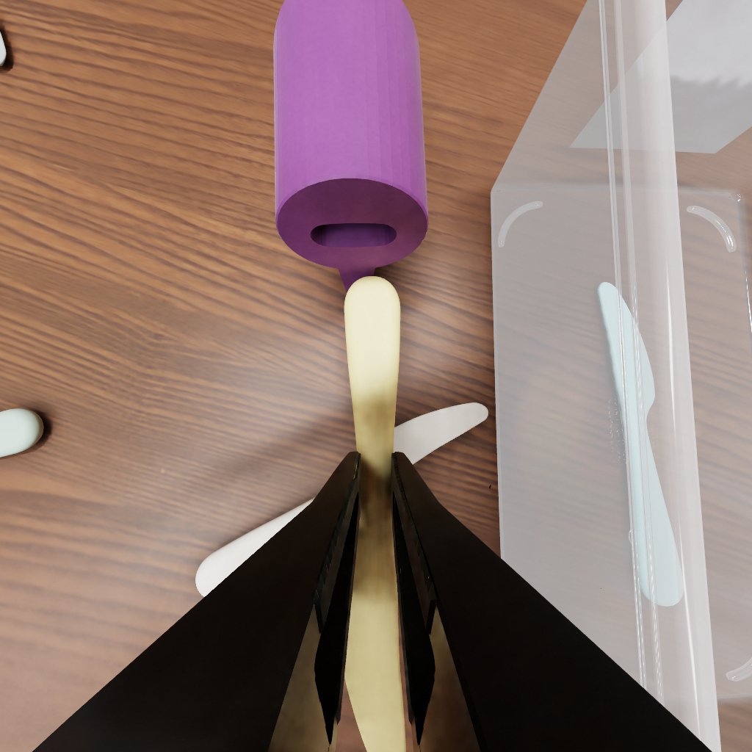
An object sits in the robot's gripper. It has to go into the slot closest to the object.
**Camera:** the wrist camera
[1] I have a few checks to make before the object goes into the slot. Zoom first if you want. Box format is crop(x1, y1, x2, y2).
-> crop(200, 190, 510, 500)
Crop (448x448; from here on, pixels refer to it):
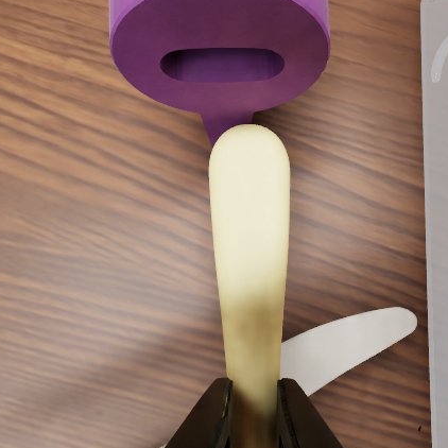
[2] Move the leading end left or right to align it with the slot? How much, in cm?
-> 0.57 cm left
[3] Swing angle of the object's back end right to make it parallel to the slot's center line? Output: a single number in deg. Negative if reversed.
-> 1
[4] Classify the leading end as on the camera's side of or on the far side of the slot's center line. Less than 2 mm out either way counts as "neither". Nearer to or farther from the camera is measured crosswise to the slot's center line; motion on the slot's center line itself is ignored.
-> Far side
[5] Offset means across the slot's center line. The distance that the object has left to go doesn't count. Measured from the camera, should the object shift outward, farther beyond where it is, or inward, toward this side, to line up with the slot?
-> Inward
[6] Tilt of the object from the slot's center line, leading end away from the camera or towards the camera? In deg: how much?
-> 3° away
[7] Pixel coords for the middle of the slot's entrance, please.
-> (222, 66)
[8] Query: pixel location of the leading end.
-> (248, 125)
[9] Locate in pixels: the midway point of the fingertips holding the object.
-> (254, 398)
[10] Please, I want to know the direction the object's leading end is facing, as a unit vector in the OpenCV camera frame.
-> [-0.03, -0.99, 0.12]
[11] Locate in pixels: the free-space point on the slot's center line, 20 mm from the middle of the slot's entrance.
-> (225, 156)
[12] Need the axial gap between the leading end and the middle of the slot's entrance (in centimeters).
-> 0.22
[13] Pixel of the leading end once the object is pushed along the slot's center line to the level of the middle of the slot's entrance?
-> (247, 118)
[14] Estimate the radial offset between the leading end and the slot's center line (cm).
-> 2.55
